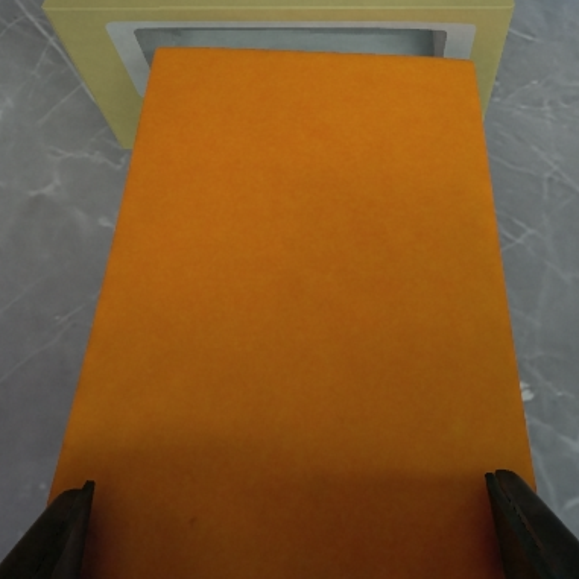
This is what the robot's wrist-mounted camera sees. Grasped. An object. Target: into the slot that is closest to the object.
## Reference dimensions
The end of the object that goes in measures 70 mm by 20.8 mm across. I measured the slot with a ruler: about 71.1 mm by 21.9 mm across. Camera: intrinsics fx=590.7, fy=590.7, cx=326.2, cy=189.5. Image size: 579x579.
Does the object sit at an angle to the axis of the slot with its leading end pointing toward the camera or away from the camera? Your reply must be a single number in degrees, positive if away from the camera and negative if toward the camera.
0
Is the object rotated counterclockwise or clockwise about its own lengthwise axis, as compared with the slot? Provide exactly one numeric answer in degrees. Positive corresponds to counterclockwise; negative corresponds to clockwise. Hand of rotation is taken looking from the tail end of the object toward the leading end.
-5
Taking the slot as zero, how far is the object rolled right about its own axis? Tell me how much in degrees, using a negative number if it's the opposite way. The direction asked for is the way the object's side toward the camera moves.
5
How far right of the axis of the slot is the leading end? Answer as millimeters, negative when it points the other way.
6
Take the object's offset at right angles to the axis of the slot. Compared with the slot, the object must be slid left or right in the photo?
Left
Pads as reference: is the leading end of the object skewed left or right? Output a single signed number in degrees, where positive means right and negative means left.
4
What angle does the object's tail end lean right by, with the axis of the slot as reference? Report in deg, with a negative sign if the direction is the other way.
2
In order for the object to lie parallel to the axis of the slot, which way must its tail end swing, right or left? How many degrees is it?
Left, 2°
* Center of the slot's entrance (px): (291, 62)
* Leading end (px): (315, 79)
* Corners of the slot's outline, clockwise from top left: (131, 27), (448, 27), (437, 94), (159, 92)
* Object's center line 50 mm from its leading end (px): (306, 276)
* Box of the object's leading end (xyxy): [157, 40, 474, 114]
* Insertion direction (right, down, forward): [0.06, -0.84, 0.54]
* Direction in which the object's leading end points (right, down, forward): [0.02, -0.84, 0.54]
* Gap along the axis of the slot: 5 mm
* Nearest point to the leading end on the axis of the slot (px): (289, 78)
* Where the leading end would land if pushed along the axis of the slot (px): (317, 63)
